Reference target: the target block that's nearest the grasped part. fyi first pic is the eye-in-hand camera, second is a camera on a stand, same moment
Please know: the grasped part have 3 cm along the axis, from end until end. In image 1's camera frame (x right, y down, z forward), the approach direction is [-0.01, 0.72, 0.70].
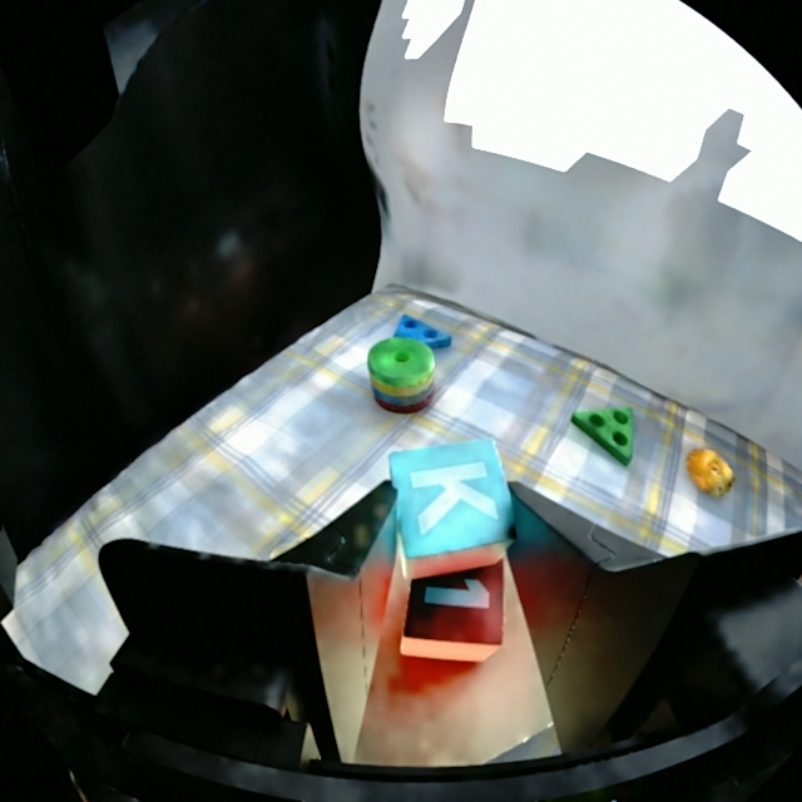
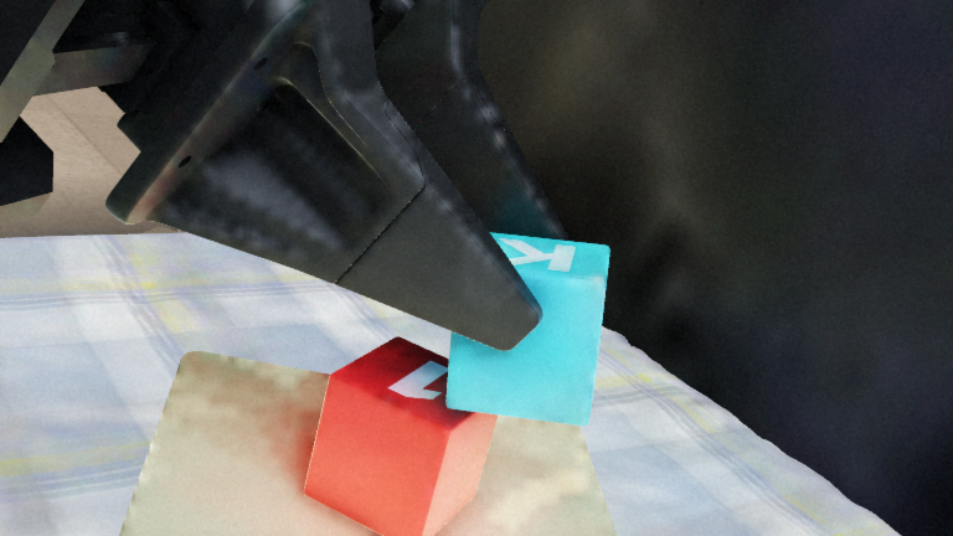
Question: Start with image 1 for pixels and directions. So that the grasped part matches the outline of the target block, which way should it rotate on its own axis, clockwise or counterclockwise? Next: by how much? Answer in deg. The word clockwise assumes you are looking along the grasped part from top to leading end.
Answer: clockwise, 16°

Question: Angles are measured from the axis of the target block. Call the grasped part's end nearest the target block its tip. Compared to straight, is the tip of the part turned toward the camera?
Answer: No

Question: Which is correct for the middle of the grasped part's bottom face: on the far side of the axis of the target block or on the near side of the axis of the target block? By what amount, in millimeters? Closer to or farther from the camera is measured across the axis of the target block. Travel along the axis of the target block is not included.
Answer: far side, 19.3 mm

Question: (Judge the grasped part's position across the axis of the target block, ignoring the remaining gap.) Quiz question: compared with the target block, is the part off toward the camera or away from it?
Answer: Away from it

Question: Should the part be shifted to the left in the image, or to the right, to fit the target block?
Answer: It should be shifted to the right.

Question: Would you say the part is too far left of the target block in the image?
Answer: Yes

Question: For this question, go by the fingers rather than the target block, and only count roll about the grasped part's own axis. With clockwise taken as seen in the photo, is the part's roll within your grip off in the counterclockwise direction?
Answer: Yes
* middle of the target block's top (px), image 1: [457, 596]
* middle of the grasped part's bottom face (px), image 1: [442, 529]
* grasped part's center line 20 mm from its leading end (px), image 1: [449, 507]
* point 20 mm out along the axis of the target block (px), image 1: [467, 572]
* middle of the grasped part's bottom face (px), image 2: [524, 391]
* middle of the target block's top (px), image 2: [421, 378]
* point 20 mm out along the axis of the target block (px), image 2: [442, 295]
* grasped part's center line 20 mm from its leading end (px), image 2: [532, 302]
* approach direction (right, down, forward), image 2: [-0.24, 0.90, 0.35]
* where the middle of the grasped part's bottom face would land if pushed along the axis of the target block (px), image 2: [519, 407]
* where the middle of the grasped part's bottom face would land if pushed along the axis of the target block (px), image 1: [441, 534]
